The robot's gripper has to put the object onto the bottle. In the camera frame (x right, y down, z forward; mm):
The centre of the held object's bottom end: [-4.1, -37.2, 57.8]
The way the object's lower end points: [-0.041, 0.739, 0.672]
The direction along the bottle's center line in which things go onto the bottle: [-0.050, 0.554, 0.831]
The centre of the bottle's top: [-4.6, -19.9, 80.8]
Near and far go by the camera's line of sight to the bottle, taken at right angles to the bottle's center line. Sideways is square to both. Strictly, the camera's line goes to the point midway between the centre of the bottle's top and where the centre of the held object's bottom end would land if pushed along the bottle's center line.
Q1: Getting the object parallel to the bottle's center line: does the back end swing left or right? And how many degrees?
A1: 0°

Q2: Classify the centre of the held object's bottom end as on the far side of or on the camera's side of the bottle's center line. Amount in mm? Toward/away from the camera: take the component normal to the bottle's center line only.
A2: far side, 1.7 mm

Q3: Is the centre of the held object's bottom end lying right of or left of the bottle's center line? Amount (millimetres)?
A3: left, 0.9 mm

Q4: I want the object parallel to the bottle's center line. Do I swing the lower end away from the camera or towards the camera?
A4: away
